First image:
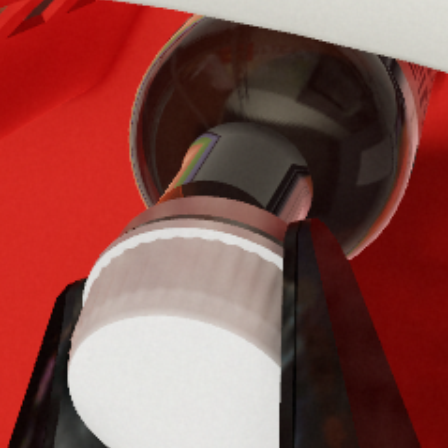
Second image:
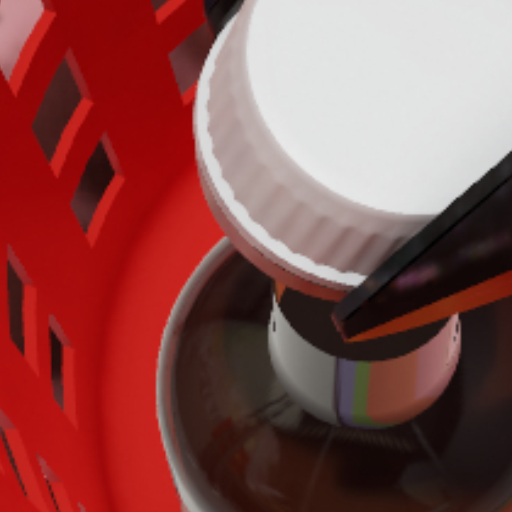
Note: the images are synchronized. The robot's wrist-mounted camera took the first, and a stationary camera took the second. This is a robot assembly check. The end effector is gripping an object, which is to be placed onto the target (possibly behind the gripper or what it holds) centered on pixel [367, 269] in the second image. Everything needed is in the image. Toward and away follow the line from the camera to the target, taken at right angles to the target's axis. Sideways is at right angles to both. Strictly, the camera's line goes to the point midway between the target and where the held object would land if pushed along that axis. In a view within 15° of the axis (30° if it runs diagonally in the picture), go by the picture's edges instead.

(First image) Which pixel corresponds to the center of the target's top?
(212, 245)
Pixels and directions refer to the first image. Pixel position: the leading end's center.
(220, 285)
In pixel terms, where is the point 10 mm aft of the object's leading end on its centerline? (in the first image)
(196, 361)
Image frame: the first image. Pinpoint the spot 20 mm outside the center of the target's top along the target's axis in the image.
(159, 342)
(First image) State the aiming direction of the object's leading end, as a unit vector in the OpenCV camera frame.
[0.23, -0.64, 0.73]
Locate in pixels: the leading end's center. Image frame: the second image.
(343, 162)
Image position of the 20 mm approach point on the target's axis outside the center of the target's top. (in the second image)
(372, 162)
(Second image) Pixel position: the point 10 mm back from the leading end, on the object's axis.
(381, 101)
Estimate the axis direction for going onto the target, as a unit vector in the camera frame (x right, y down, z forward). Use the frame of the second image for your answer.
[-0.01, 0.29, 0.96]
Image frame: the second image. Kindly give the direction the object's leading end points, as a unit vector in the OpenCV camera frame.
[-0.24, 0.30, 0.92]
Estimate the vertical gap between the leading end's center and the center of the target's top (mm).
12
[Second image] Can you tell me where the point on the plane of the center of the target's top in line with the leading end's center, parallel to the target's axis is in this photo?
(342, 223)
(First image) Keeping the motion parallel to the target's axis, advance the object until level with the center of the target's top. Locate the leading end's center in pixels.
(246, 232)
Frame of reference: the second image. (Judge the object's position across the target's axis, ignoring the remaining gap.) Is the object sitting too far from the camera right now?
Yes
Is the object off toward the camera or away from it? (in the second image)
away
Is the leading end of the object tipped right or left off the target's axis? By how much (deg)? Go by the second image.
14° left
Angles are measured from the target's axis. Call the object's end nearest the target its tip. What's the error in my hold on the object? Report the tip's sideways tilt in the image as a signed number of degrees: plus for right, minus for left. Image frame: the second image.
-14°
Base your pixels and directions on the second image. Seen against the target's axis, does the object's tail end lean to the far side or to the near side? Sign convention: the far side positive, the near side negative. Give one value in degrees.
+1
